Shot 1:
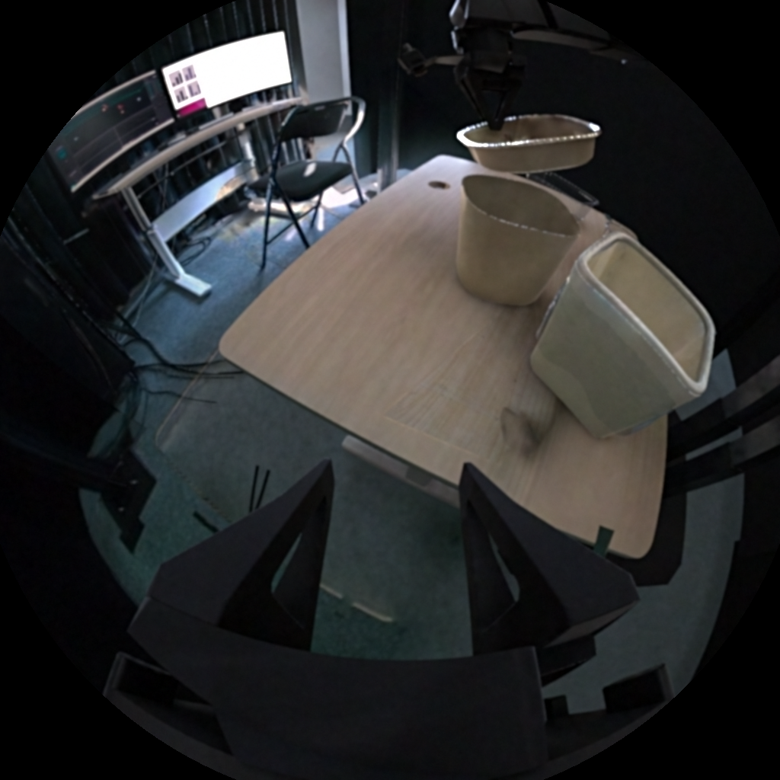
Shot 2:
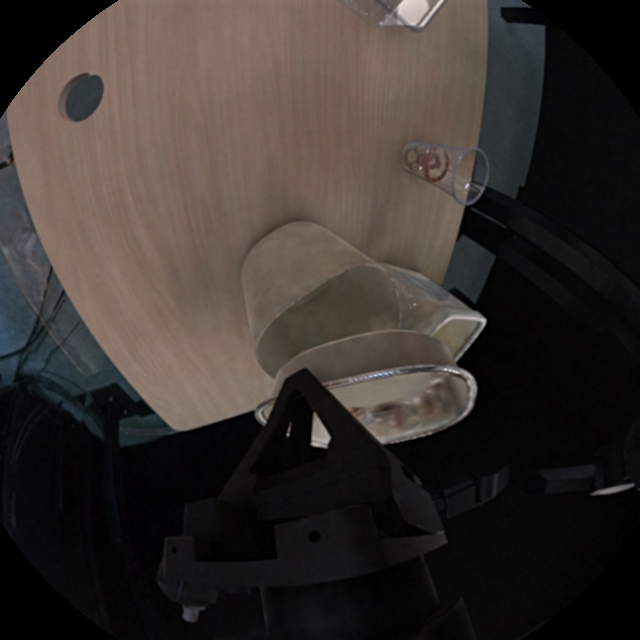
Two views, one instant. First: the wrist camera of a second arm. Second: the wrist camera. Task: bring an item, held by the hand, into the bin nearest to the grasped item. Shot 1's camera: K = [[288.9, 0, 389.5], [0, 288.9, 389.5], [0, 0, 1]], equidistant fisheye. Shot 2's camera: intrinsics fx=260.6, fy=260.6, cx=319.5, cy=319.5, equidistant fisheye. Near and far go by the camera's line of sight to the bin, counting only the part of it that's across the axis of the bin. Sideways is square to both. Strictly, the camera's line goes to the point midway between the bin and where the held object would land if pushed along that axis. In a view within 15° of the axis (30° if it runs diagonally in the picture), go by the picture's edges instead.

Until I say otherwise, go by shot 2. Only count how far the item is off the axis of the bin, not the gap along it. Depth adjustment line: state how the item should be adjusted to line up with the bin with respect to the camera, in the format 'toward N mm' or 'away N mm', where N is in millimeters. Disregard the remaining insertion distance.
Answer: away 12.7 mm
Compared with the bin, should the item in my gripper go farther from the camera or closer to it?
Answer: It should go farther from the camera.
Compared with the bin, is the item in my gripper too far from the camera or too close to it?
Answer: It's too close to the camera.
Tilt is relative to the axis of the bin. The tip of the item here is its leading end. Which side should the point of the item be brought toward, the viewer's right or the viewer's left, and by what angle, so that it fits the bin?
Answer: The viewer's left, 25°
